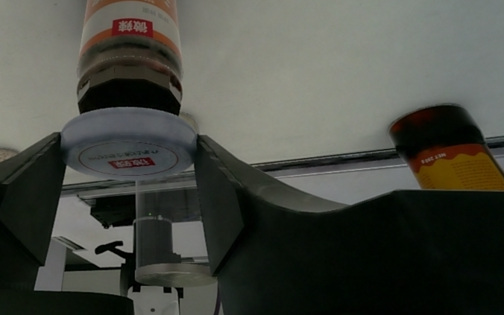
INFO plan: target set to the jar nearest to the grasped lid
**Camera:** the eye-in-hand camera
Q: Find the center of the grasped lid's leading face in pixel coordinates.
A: (128, 139)
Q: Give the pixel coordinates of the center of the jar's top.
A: (129, 112)
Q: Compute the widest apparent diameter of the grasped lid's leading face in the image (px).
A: 136
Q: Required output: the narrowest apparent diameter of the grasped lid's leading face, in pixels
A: 55
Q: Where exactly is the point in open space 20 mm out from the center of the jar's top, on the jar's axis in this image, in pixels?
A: (128, 144)
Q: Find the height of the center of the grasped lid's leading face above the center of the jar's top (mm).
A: 23.9
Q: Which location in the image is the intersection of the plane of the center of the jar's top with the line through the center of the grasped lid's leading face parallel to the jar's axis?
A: (129, 99)
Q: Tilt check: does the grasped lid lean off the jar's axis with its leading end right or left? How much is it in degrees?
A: 1° left
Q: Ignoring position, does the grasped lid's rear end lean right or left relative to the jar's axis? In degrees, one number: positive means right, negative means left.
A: 1
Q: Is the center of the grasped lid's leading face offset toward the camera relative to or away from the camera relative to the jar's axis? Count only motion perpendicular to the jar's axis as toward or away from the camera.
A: Toward
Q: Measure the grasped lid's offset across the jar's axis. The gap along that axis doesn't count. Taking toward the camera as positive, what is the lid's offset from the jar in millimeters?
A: 11.6 mm
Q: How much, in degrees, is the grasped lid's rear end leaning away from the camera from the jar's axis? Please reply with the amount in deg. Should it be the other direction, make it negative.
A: 8
